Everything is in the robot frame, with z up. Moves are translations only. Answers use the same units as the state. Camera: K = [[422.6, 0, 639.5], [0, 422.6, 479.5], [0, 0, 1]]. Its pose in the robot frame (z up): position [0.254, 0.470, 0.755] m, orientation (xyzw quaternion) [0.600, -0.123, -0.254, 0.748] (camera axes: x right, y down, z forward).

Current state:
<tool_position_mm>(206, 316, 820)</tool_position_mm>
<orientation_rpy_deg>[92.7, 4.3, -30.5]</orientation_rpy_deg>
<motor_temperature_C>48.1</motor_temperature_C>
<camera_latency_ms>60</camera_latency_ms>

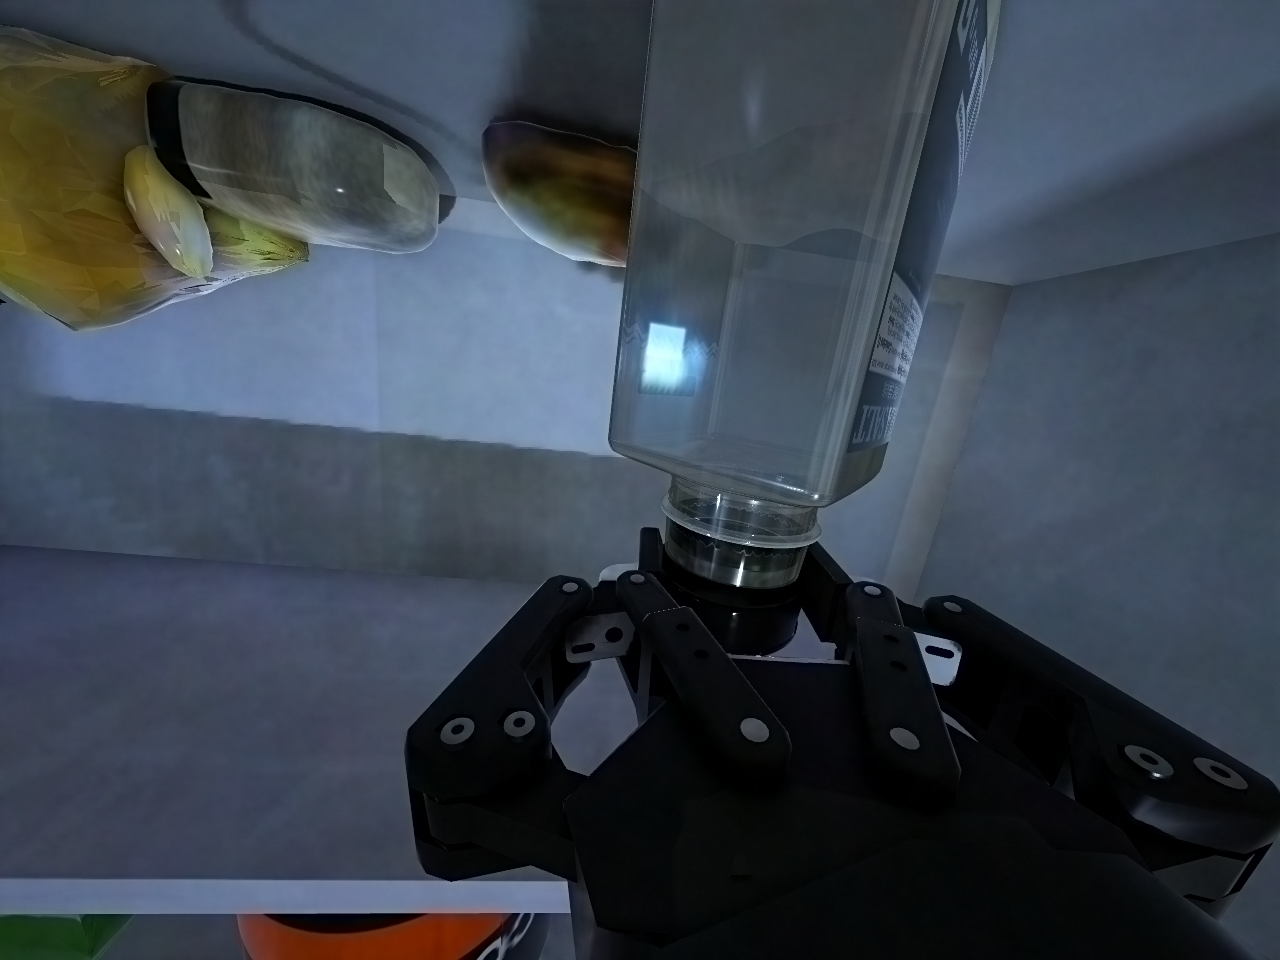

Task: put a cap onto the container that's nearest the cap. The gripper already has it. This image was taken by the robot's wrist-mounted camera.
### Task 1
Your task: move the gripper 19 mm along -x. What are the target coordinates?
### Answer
(187, 316, 820)

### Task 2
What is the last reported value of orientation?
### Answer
[92.7, 4.3, -30.5]

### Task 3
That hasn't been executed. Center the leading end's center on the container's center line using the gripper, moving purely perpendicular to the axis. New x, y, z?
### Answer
(206, 316, 820)
